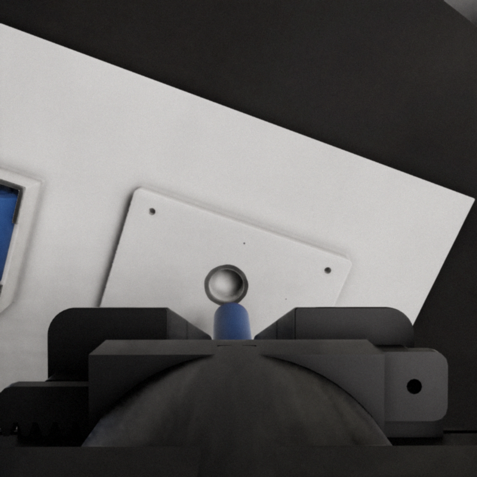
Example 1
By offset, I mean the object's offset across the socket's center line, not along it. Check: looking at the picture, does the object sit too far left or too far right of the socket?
Too far right
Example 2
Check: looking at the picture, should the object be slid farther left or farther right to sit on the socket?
Farther left
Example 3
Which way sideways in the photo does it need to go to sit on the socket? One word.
left
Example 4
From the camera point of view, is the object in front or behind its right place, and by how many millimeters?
Behind, 7.3 mm
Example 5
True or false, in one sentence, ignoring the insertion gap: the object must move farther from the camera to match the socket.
False, it must not move farther from the camera.
